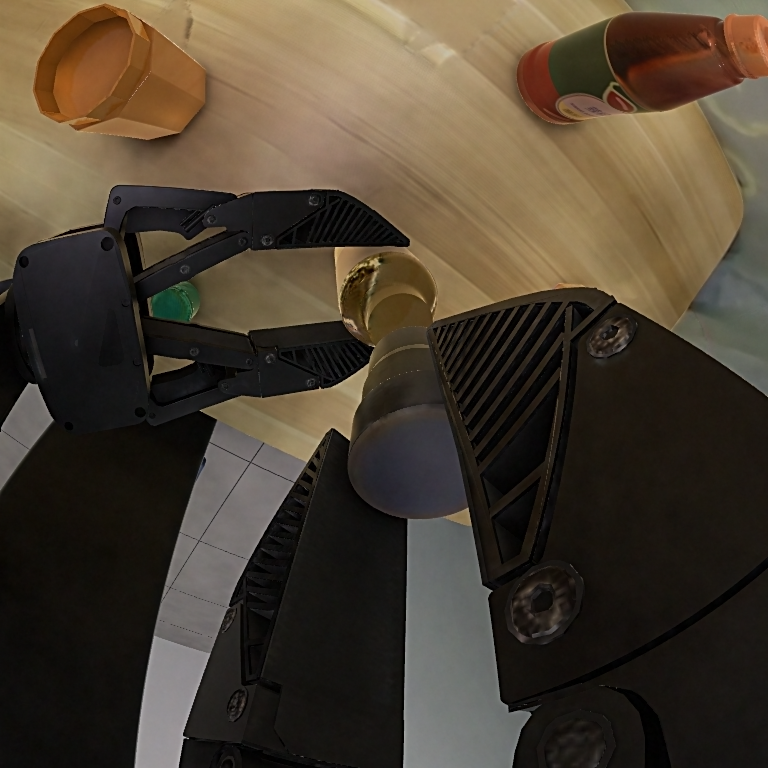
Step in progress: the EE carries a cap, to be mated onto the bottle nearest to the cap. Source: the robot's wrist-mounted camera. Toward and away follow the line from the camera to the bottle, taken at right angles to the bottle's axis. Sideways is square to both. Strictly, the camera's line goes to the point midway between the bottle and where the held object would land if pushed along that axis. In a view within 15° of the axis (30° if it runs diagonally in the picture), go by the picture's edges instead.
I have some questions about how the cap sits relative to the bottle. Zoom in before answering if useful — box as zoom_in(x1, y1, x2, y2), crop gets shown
zoom_in(300, 210, 590, 500)
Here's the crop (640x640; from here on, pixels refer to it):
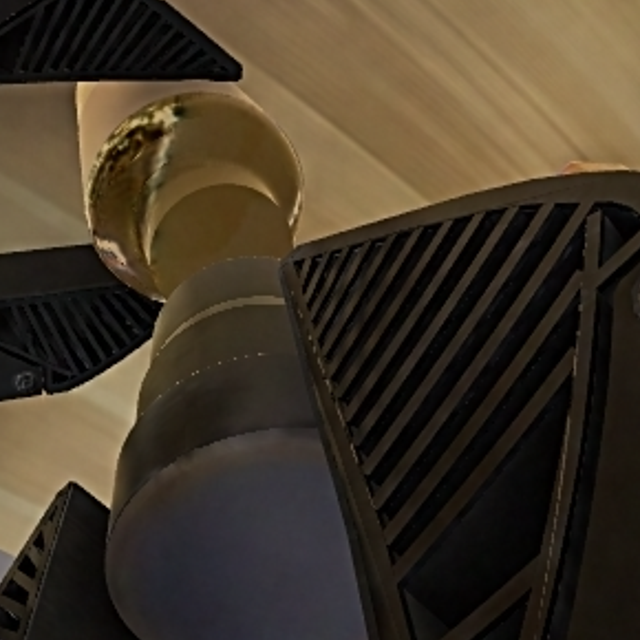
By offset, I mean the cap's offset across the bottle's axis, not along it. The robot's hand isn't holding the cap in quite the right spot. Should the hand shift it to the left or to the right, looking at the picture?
It should shift it to the right.
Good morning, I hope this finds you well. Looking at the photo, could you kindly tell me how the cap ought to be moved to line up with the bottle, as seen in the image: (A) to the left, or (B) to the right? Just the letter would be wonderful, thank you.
B
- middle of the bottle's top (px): (222, 254)
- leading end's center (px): (250, 345)
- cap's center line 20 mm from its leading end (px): (263, 426)
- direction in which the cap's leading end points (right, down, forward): [-0.01, -0.51, 0.86]
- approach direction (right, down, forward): [-0.14, -0.50, 0.85]
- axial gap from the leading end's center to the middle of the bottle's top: 31.5 mm
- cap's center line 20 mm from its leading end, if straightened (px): (285, 425)
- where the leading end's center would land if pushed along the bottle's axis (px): (212, 259)
